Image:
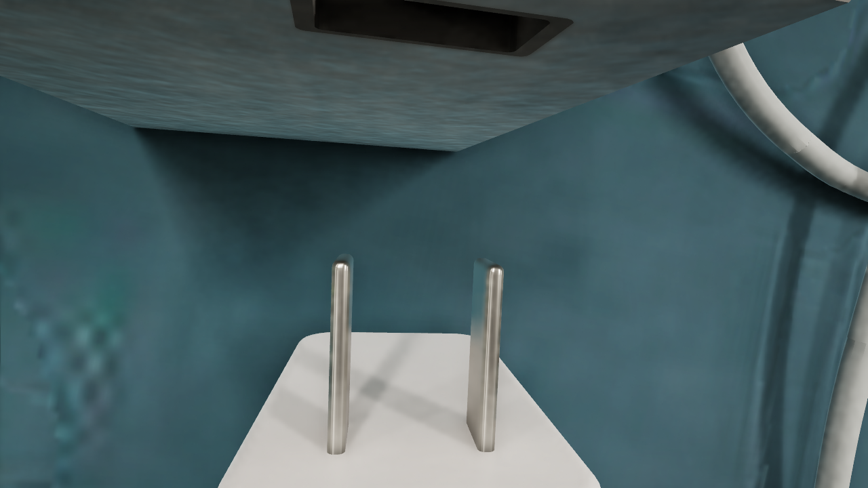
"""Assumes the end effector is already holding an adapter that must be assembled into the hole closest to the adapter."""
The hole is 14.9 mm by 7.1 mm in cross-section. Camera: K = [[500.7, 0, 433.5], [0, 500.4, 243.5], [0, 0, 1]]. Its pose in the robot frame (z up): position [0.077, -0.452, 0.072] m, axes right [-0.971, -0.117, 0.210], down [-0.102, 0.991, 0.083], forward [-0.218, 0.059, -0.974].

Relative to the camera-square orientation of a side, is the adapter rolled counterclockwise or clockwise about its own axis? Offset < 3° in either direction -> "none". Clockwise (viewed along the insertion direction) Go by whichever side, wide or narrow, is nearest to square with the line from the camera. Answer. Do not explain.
clockwise

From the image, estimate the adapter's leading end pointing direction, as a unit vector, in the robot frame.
[0.08, -1.00, 0.00]

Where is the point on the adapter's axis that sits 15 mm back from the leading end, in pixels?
(410, 425)

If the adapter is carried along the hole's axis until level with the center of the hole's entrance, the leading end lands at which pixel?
(426, 63)

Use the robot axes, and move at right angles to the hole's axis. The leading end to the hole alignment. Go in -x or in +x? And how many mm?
+x, 1.7 mm

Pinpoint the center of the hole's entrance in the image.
(427, 25)

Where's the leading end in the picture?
(417, 258)

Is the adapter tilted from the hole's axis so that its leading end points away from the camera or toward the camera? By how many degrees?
0°

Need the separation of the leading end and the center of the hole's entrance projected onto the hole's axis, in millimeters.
16.7 mm

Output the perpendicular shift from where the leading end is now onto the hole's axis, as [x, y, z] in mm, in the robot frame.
[1.7, 0.1, 8.8]

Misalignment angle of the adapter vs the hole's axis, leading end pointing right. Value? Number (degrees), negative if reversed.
-1

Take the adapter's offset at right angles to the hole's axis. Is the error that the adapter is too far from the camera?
Yes

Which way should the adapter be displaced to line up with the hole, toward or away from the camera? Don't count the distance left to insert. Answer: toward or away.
toward

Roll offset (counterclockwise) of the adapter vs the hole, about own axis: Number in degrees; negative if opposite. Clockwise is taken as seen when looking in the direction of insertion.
6

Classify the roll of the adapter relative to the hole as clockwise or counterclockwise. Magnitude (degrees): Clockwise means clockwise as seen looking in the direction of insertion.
counterclockwise, 6°
